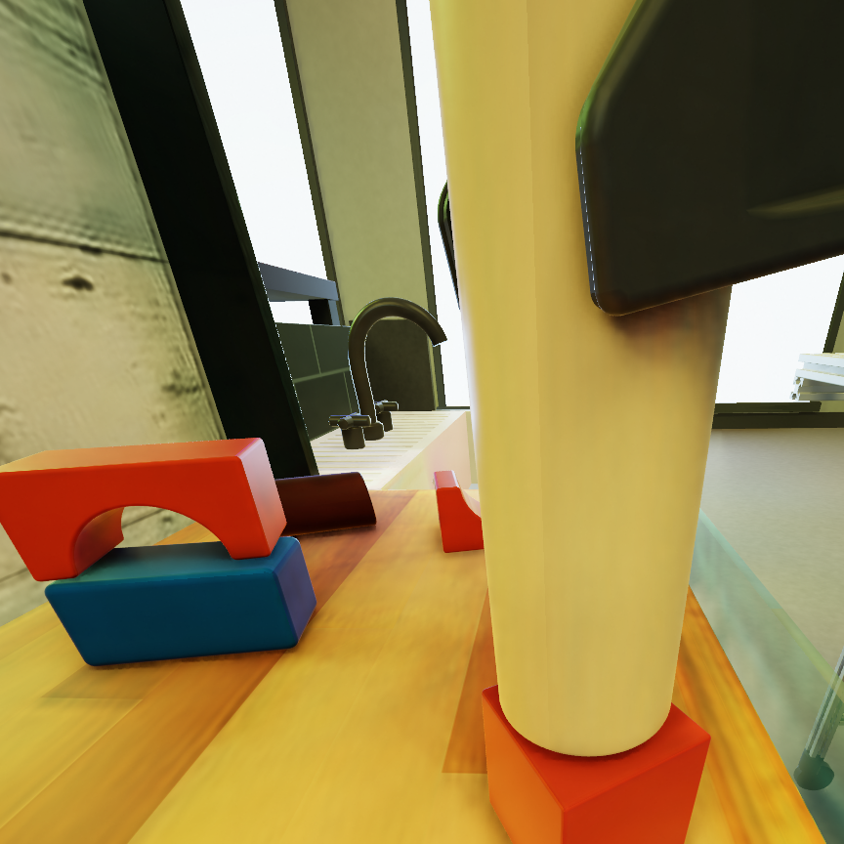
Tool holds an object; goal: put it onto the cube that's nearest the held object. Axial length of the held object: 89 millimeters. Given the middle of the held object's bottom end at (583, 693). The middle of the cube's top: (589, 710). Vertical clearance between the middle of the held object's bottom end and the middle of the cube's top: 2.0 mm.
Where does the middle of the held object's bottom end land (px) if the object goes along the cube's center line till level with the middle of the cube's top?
(582, 701)
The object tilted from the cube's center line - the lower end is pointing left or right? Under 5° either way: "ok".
ok
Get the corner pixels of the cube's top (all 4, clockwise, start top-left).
(479, 688), (606, 644), (715, 734), (563, 811)
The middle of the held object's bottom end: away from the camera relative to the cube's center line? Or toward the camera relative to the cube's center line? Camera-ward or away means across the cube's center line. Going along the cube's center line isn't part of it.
away
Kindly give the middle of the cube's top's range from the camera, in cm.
8.3 cm
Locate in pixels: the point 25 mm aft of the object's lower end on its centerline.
(586, 561)
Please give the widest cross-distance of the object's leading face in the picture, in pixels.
170
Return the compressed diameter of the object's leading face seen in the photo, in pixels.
116
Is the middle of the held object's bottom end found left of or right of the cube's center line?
left
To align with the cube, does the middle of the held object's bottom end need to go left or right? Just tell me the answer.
right
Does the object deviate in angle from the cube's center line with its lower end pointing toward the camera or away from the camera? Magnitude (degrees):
1° away
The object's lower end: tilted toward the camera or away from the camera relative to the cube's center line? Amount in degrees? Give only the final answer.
1° away
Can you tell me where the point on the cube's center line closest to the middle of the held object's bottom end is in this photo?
(589, 701)
